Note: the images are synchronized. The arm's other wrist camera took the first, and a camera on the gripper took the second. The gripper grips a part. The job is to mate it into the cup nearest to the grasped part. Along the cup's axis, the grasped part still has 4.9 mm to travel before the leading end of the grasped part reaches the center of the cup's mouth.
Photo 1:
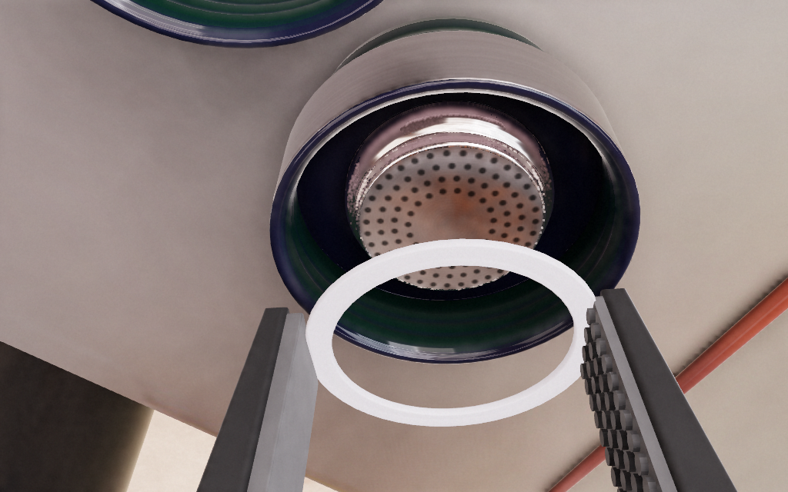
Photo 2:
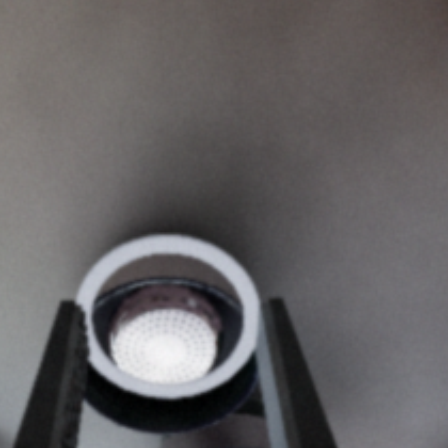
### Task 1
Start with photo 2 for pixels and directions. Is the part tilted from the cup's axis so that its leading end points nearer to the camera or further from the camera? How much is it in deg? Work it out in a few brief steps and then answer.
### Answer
If it were straight, the part would be seen about 34° from end-on
It's seen about 30° from end-on
Its back end leans 34 - 30 = 4° nearer to the camera, so its leading end points further from the camera
=> 4° further

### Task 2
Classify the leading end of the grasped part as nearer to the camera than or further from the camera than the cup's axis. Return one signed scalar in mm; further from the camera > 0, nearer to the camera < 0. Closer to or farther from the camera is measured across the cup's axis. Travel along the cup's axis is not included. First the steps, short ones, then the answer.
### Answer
Photo 2: leading end at (168, 320), cup at (165, 363)
Photo 1: leading end at (451, 342), cup at (452, 248)
Let g be the gap along the axis, d the offset away from photo 2's camera, and s the offset to the right in photo 2
s ≈ 0.9 mm
In photo 2 it looks -13.5 mm out along the axis: 0.61 g + 0.79 d = -13.5
In photo 1 it looks 18.9 mm out along the axis: 0.66 g - 0.75 d - 0.03 s = 18.9
Solving: g = 4.9 mm, d = -20.9 mm
=> -20.9

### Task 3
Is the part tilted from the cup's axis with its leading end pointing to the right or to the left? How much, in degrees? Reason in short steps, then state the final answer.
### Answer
Leading end at (168, 320)
10 mm back along its center line: (167, 337)
If it were straight, that would be at (168, 338)
The difference has a component of 0.7 px to the left
At about 3.29 px/mm, that's 0.7 / 3.29 = 0.2 mm
Its back end leans asin(0.2 / 10) = 1° that way, so its leading end points to the right
=> 1° right

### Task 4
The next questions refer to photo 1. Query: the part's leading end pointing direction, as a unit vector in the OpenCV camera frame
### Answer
[-0.02, -0.70, 0.71]

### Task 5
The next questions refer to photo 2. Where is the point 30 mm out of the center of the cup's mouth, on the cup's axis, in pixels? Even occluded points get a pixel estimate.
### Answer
(166, 424)

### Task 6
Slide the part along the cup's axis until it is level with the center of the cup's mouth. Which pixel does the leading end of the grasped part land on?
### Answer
(168, 312)

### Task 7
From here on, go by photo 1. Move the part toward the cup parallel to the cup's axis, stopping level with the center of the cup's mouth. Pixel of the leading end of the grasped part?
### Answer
(450, 324)

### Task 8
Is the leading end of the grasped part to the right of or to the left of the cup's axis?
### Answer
Left
